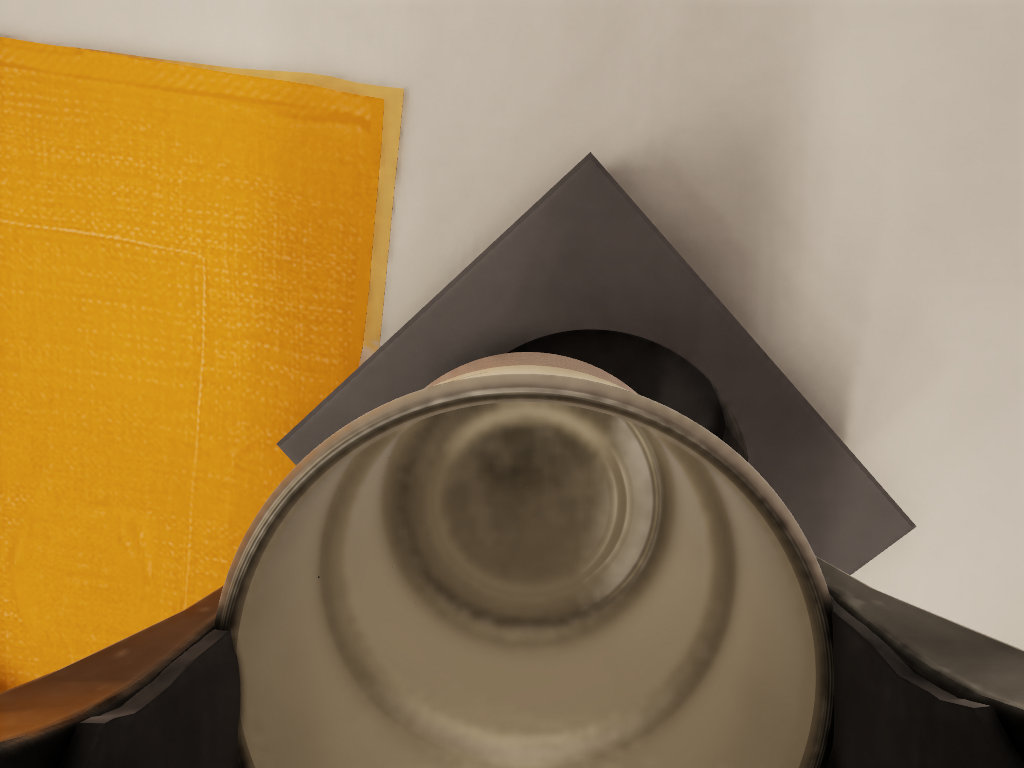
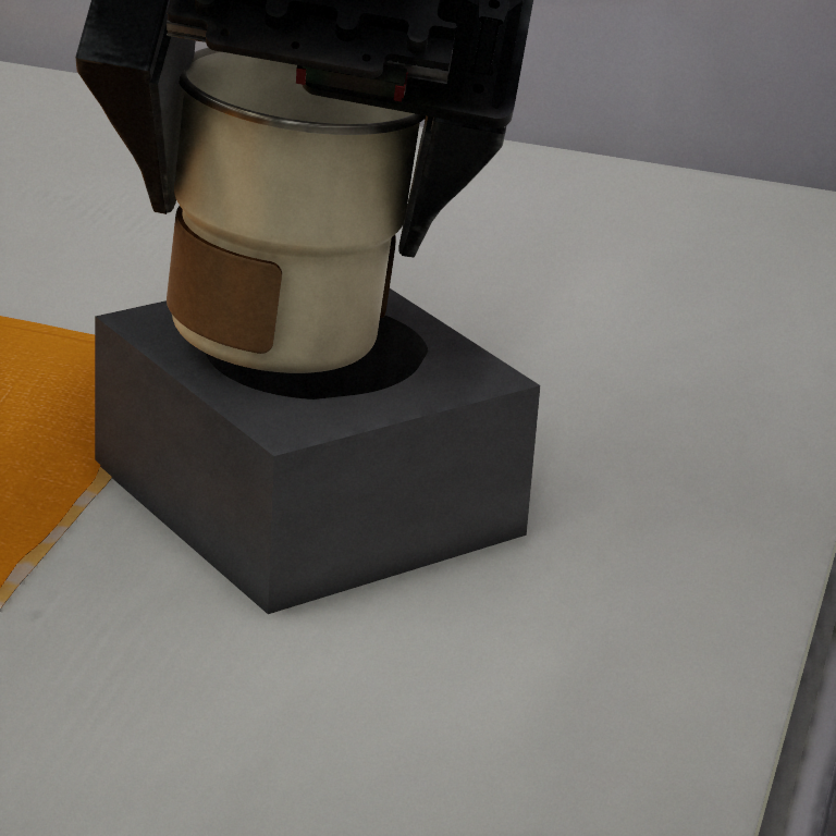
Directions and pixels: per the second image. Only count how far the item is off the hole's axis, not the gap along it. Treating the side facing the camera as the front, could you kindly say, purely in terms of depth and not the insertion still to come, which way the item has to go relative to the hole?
Toward the back

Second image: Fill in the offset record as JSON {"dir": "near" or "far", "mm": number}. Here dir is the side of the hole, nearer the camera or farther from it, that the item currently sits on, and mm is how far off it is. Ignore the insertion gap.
{"dir": "near", "mm": 0.6}

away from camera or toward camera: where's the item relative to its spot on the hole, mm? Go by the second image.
toward camera, 0.6 mm

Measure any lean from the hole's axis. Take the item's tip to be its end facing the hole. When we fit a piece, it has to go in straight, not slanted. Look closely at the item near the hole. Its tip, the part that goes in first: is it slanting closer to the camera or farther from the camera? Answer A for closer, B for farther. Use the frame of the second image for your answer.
A

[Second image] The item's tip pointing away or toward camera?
toward

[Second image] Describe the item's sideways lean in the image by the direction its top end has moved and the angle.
Right, 5°

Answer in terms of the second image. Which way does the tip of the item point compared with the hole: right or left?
Left

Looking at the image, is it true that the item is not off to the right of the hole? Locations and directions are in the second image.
Yes

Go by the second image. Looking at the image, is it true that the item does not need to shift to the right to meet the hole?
No

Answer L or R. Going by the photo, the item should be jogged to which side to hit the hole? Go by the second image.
R
